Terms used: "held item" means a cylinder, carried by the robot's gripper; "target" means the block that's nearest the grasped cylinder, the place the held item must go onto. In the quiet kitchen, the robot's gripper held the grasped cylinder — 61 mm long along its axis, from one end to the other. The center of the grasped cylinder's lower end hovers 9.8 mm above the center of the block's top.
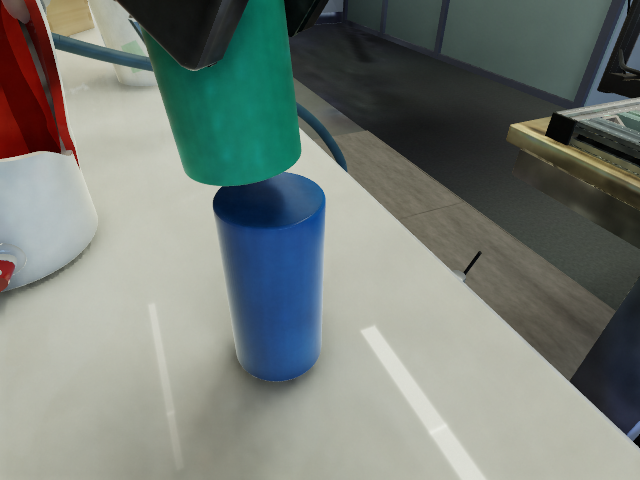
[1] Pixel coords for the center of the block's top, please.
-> (269, 196)
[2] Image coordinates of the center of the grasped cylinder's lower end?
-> (243, 158)
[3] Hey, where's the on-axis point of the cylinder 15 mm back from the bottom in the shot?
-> (231, 99)
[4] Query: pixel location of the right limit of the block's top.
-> (325, 192)
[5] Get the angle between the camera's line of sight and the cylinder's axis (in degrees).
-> 66
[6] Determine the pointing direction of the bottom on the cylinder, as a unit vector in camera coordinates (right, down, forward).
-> [0.08, 0.80, 0.59]
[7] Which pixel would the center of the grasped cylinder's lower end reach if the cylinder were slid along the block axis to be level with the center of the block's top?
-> (247, 192)
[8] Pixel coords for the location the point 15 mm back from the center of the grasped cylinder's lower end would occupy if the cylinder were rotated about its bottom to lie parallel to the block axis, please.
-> (237, 99)
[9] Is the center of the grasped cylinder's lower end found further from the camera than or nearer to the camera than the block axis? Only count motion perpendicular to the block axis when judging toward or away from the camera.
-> further
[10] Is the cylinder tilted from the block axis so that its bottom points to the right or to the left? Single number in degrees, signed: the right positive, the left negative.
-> 6
